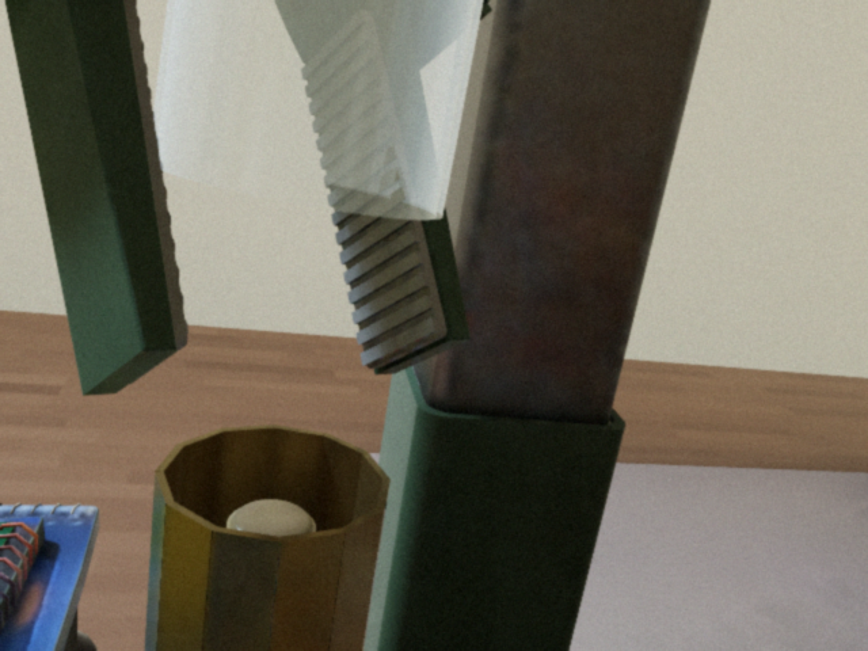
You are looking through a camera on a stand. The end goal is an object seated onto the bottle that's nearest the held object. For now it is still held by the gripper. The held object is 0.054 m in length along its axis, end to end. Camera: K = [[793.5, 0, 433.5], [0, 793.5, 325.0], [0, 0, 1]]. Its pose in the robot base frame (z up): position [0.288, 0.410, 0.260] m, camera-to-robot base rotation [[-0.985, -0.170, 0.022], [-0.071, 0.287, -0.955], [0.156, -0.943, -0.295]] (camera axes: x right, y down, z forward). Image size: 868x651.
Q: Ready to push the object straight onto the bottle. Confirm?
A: Not yet. Tilt the object's upper end 2.9 degrees left and 3.8 degrees towards the camera, pivoting on its lower end. Shift the object 3.2 mm towards the camera. Then push it straight on.
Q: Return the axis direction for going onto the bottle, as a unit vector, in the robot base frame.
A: [0.00, 0.00, -1.00]
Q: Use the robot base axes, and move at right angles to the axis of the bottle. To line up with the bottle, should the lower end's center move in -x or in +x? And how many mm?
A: 1.9 mm -x
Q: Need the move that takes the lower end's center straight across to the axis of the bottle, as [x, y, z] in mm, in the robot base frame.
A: [-1.9, 2.9, 0.0]
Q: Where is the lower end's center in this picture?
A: (300, 189)
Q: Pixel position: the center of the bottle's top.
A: (276, 475)
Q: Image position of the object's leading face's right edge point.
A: (440, 216)
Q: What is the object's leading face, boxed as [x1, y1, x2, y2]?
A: [147, 160, 442, 221]
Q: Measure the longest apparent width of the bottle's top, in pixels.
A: 233
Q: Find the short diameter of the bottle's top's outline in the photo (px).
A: 114
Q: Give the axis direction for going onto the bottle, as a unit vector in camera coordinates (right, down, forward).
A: [-0.16, 0.94, 0.29]
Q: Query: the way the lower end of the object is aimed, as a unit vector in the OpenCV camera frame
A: [-0.20, 0.95, 0.22]
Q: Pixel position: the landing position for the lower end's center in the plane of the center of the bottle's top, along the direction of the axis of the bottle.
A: (270, 465)
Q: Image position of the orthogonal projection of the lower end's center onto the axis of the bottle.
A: (307, 194)
